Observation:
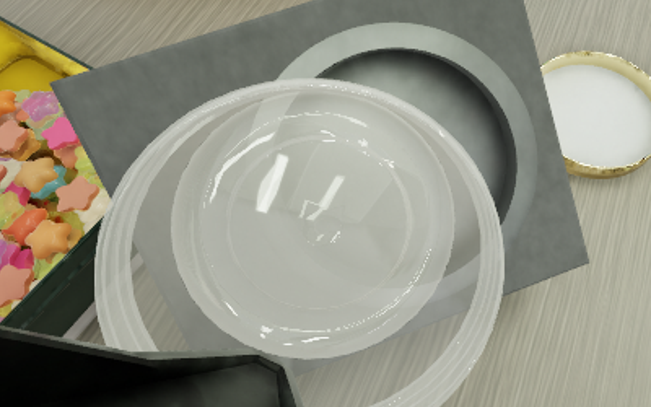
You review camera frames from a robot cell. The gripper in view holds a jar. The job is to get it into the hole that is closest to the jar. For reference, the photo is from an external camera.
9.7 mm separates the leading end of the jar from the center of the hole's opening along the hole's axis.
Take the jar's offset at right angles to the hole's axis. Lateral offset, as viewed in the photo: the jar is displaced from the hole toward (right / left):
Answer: Left

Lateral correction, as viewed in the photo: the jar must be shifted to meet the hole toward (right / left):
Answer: Right

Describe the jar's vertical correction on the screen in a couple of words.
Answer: Move it up

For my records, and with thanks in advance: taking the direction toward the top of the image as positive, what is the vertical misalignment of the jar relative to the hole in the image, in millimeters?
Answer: -12.6 mm

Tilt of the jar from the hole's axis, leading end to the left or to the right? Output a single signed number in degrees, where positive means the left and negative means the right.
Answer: 3

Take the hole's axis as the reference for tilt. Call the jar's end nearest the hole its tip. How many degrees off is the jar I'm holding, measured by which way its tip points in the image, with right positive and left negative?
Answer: -3°

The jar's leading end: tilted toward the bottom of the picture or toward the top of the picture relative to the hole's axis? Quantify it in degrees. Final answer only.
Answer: down, 4°

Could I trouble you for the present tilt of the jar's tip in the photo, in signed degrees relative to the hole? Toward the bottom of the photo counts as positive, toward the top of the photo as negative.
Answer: +4°

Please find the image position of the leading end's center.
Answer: (322, 223)

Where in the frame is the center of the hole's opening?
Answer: (399, 174)

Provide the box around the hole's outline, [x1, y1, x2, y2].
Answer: [271, 47, 516, 288]

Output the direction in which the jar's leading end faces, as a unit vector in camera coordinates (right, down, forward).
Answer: [-0.22, -0.14, 0.97]

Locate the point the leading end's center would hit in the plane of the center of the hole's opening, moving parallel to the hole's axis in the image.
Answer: (324, 214)

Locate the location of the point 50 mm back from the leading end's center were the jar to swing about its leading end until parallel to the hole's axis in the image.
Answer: (306, 297)
